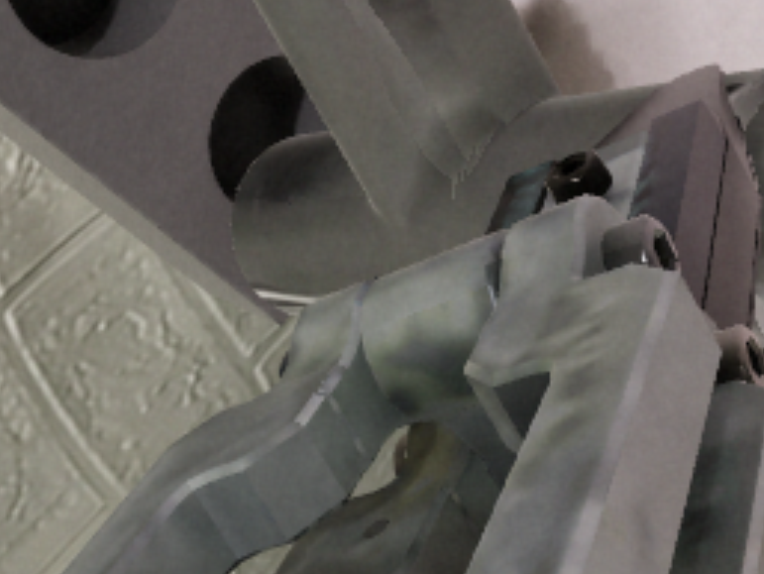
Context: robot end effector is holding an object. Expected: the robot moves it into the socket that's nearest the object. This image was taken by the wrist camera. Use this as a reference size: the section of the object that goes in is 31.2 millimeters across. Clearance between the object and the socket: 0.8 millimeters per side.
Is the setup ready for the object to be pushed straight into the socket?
Not yet. Tilt the object's tail end 11° toward the bottom of the picture and 4° away from the viewer, pivoting on its leading end. Shift the object 13.7 mm toward the top of the picture and 9.5 mm away from the viewer. Then slide it straight in.
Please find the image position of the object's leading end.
x=312, y=225
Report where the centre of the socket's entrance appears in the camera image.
x=285, y=138
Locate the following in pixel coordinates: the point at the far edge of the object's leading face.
x=386, y=244
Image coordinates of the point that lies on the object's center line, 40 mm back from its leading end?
x=450, y=219
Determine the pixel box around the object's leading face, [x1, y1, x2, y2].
[229, 134, 388, 316]
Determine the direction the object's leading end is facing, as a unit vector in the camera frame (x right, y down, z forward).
[-0.62, 0.07, 0.78]
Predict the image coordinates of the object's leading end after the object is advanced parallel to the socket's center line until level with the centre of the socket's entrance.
x=222, y=194
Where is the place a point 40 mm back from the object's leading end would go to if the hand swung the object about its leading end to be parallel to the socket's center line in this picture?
x=454, y=273
